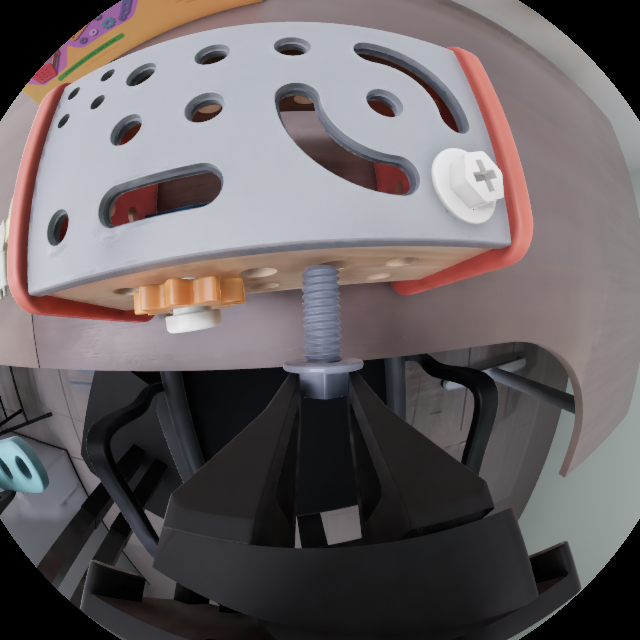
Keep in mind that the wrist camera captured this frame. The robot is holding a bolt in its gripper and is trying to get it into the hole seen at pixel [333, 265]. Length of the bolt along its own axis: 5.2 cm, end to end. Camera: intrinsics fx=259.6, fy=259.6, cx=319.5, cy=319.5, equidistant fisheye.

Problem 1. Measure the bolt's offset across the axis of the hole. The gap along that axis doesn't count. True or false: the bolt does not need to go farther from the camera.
False
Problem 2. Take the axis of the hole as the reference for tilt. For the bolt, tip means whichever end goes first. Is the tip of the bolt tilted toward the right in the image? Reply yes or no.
yes
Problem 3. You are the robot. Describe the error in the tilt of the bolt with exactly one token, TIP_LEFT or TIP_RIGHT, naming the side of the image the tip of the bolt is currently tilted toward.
TIP_RIGHT
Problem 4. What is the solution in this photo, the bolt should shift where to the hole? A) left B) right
B
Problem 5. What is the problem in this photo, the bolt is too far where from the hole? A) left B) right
A
